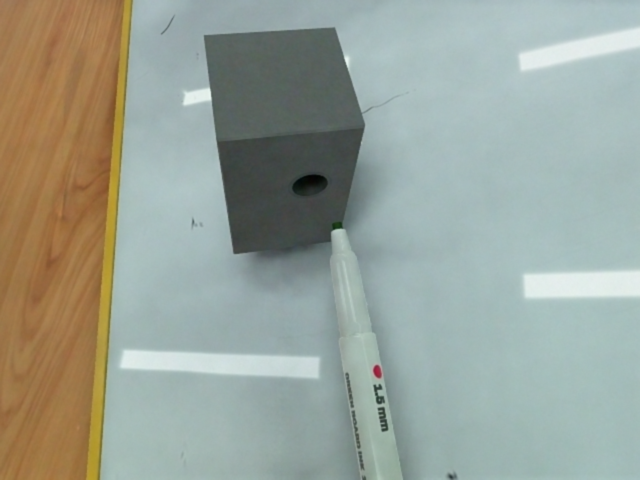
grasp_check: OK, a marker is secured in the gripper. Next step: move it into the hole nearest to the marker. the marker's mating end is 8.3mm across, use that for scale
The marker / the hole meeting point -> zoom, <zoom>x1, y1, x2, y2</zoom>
<zoom>240, 140, 420, 320</zoom>
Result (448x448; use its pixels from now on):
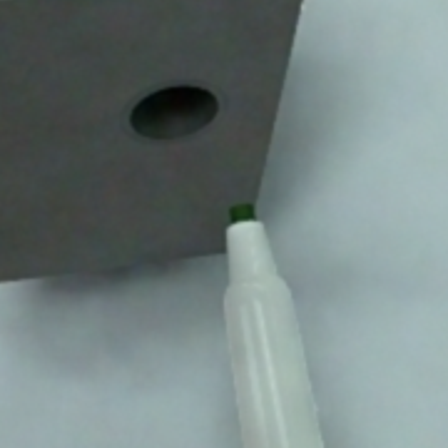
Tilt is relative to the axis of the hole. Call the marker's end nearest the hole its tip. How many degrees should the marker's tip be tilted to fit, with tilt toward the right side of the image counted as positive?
-3°
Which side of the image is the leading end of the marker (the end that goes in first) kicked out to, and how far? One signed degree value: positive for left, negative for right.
-3°
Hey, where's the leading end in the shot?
x=241, y=208
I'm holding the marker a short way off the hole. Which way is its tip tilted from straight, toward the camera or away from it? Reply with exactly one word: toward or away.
toward
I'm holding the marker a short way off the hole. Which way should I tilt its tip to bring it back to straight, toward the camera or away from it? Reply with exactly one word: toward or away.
away
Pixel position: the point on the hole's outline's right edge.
x=218, y=102
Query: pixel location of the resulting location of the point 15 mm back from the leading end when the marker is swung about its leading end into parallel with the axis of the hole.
x=269, y=324
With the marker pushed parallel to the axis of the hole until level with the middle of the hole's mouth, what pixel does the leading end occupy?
x=218, y=113
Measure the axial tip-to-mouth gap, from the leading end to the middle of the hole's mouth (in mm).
13.5
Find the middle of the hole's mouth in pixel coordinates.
x=174, y=113
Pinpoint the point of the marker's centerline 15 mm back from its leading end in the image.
x=262, y=332
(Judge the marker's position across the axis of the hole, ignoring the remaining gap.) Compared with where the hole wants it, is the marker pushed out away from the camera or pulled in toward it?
Pushed out
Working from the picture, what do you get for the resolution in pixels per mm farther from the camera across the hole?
4.8
